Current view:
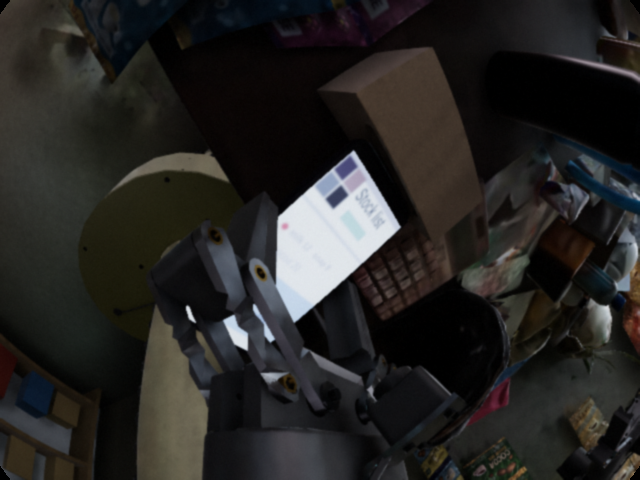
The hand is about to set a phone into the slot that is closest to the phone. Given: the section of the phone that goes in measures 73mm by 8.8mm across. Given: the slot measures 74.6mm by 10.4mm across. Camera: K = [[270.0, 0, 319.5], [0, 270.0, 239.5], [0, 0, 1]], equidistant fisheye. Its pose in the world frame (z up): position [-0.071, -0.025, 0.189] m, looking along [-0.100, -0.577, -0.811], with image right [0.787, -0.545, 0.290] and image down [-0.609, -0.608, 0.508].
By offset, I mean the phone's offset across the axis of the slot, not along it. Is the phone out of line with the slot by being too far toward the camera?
No
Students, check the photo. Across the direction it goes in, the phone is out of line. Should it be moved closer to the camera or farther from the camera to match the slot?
Closer
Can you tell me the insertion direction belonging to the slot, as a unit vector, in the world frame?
[1.00, 0.00, 0.00]
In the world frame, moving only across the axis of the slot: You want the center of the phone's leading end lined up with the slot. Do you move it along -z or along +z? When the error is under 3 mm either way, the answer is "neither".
+z
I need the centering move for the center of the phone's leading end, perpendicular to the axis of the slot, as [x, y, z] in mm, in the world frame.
[0.0, 4.6, 6.8]
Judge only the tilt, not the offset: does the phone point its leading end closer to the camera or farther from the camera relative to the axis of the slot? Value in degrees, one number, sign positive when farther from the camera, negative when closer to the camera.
+5.0
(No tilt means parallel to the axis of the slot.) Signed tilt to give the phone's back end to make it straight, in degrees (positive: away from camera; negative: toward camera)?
+5.0°
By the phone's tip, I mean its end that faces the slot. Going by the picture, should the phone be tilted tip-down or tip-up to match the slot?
tip-down
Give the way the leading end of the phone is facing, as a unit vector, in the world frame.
[0.99, 0.01, -0.11]
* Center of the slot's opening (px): (394, 174)
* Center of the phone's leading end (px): (389, 178)
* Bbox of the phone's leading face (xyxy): [363, 137, 410, 214]
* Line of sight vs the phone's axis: 71.2 deg
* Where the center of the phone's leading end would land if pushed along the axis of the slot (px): (392, 176)
